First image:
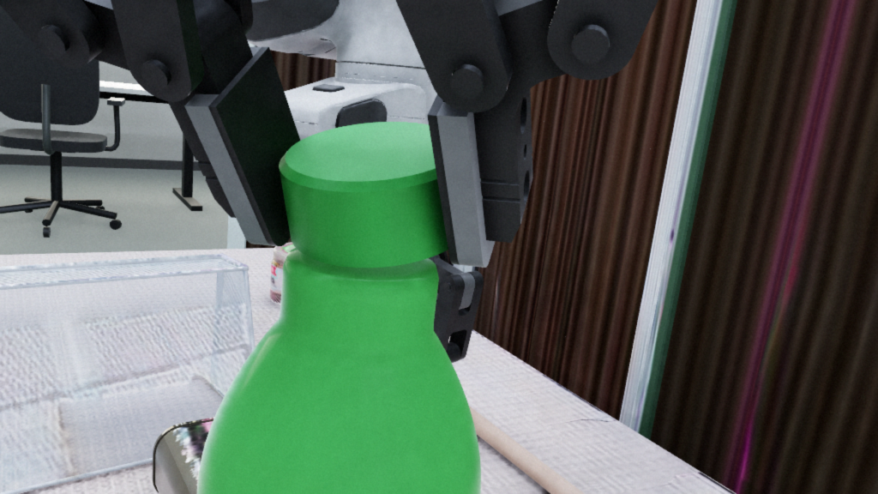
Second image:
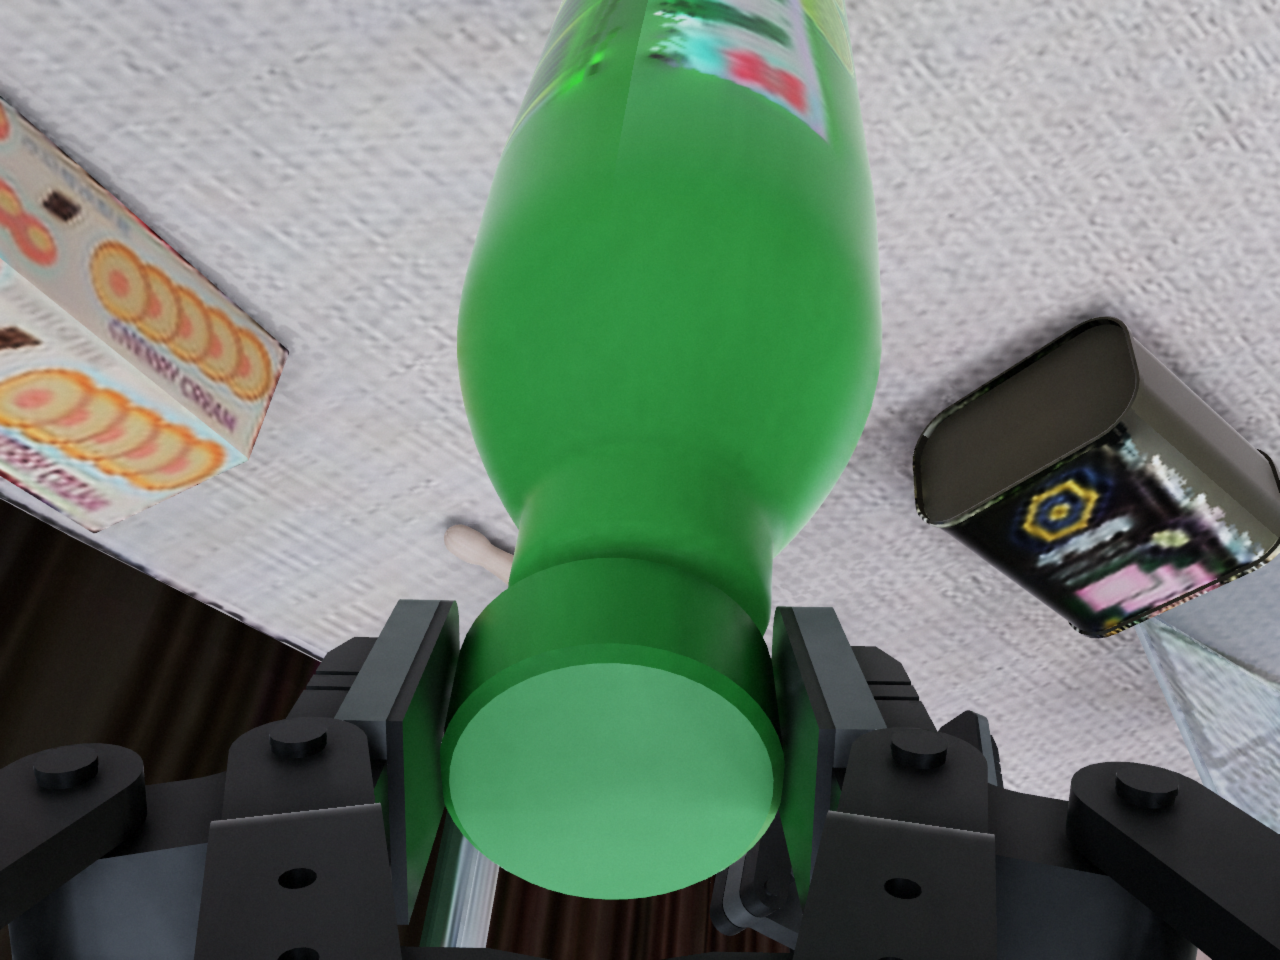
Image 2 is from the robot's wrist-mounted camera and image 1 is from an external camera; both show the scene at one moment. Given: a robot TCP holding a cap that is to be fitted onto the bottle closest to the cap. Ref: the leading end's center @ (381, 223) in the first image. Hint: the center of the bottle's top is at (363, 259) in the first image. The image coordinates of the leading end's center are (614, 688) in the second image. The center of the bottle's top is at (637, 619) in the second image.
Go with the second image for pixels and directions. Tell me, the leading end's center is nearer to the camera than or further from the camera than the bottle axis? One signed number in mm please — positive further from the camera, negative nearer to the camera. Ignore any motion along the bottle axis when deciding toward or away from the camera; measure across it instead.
4
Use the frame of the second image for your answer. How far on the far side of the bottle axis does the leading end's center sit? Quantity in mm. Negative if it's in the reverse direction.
4
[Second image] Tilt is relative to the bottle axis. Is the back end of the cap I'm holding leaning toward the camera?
Yes.
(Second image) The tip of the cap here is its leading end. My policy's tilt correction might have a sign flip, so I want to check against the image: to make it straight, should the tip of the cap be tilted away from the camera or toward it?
The tip should be tilted toward the camera.
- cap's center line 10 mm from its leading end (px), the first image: (377, 181)
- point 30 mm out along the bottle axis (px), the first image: (375, 121)
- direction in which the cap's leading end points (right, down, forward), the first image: [0.05, 0.89, 0.46]
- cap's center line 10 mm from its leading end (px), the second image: (612, 743)
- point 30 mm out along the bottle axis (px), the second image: (611, 836)
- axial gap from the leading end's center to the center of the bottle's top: 8 mm
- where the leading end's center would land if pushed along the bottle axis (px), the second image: (621, 637)
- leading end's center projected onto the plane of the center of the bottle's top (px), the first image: (378, 257)
